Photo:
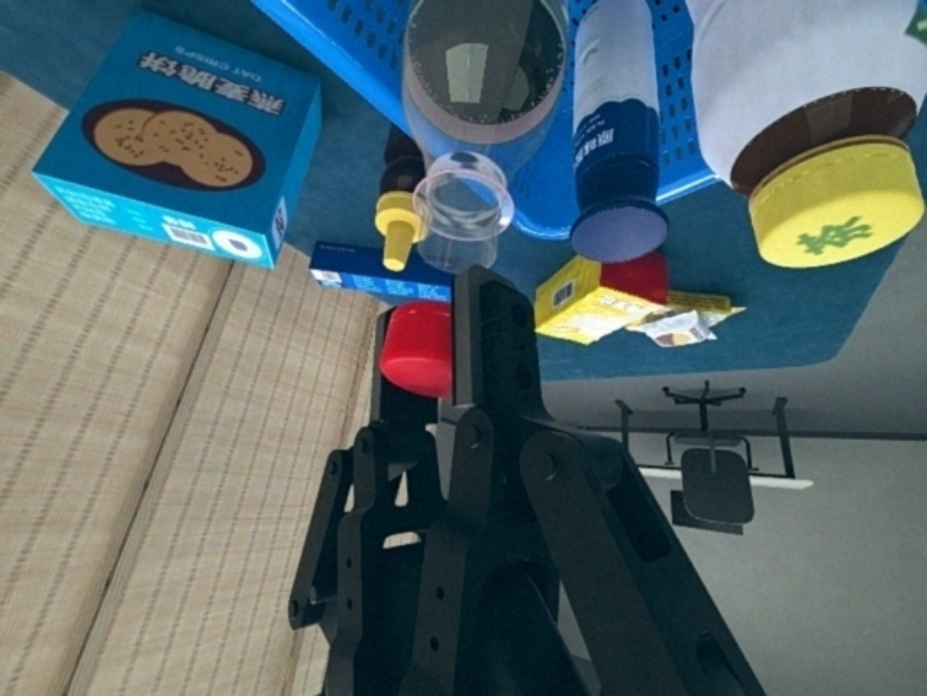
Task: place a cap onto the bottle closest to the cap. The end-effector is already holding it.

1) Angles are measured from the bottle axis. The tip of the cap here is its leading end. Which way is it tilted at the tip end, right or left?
right

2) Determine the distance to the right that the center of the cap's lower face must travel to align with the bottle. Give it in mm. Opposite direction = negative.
1.4

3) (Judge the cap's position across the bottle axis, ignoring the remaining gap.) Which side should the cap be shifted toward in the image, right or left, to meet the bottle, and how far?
Right, 1.4 mm

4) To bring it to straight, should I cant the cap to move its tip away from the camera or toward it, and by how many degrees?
Tip toward the camera, 8°

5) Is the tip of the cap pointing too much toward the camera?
No

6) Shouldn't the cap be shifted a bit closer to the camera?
Yes

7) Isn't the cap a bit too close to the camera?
No

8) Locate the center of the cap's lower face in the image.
(440, 329)

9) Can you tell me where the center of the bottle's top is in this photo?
(456, 252)

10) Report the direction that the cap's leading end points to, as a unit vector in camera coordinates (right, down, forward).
[0.16, -0.87, 0.47]

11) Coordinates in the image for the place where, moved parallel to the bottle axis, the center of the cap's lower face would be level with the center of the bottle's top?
(450, 263)
